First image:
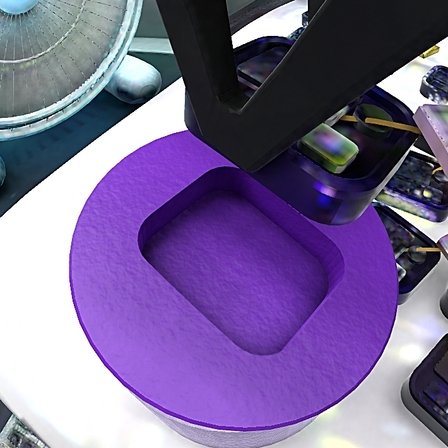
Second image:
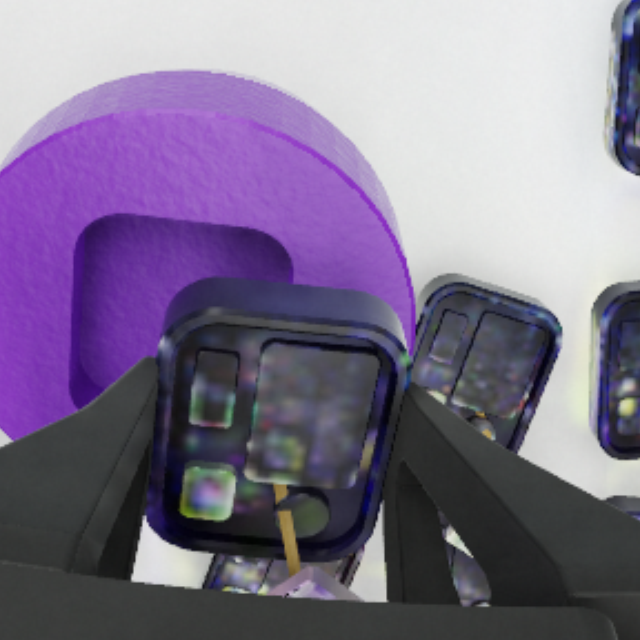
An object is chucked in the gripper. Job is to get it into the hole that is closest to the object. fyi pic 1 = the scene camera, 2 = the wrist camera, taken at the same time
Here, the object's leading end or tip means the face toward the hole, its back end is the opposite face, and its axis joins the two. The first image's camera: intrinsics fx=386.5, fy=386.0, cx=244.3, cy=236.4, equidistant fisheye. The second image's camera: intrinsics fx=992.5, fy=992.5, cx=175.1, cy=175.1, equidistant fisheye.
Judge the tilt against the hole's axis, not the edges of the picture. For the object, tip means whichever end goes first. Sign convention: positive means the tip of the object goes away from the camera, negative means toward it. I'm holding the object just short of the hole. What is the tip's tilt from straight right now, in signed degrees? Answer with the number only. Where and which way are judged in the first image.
-2

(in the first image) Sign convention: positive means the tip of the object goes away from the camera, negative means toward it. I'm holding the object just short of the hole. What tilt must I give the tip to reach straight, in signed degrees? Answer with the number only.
2

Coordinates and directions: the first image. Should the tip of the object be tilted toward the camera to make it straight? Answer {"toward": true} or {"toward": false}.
{"toward": false}

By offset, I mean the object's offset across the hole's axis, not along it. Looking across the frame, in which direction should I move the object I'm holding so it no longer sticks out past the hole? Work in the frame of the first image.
To the left.

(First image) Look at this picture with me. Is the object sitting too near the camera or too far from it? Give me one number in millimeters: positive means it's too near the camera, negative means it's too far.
-19.7 mm

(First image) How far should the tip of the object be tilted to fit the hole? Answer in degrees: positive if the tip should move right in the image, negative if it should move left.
-3°

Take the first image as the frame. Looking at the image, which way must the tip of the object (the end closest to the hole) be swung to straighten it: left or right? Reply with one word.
left

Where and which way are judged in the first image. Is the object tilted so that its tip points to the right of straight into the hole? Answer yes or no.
yes
